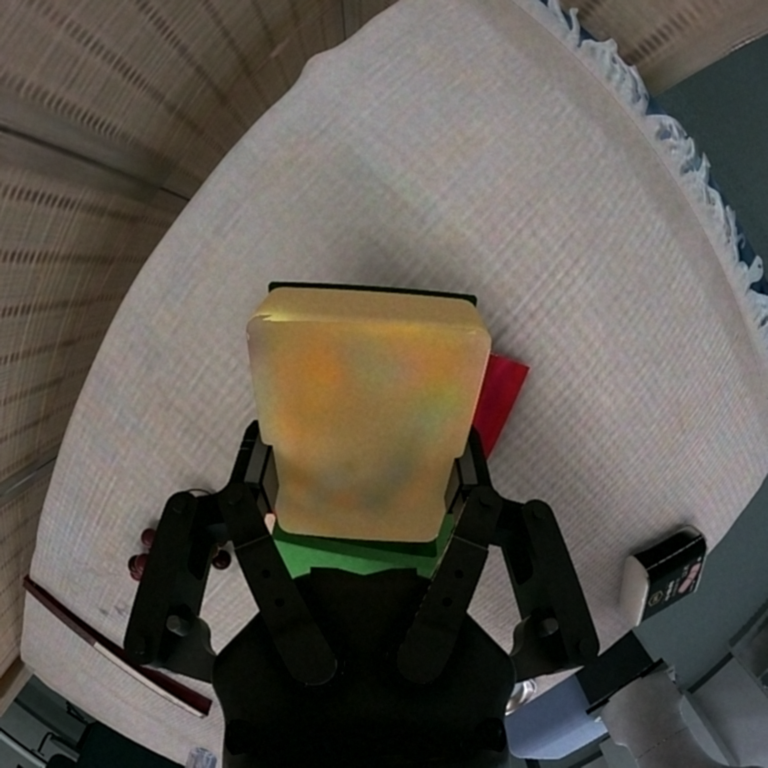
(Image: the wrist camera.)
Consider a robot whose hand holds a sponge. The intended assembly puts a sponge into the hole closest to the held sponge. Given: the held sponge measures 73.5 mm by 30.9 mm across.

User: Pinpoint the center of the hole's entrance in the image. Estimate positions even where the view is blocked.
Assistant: [371, 522]
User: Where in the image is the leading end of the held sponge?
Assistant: [359, 514]
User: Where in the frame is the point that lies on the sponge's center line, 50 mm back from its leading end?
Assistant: [363, 440]
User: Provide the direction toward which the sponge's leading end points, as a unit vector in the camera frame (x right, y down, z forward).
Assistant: [-0.07, 0.83, 0.56]
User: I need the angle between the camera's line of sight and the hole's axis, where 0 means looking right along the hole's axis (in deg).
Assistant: 38°
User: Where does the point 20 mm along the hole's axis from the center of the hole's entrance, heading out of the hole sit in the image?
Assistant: [383, 502]
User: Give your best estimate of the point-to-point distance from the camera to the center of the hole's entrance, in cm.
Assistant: 21.2 cm
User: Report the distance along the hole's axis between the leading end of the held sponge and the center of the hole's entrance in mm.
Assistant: 19.6 mm
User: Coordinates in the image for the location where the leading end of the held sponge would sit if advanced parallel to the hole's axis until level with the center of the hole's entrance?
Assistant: [349, 535]
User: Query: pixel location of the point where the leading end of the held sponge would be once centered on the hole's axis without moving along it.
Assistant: [382, 502]
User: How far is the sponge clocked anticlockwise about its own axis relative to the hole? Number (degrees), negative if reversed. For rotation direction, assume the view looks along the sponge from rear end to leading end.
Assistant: -1
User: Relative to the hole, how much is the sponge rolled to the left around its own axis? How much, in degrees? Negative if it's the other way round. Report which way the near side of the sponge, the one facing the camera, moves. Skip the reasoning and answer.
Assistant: 1
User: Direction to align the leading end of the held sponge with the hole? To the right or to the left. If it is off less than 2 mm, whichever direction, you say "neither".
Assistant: right
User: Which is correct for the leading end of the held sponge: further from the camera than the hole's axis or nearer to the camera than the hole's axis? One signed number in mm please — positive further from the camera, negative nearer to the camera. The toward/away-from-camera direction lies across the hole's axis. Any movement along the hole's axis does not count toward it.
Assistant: -14.2
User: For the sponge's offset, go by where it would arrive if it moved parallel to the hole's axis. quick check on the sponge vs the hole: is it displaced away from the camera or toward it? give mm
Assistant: toward the camera, 14.2 mm
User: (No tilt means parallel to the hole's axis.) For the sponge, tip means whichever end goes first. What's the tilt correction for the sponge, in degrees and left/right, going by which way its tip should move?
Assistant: 13° left
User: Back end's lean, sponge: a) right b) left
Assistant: b
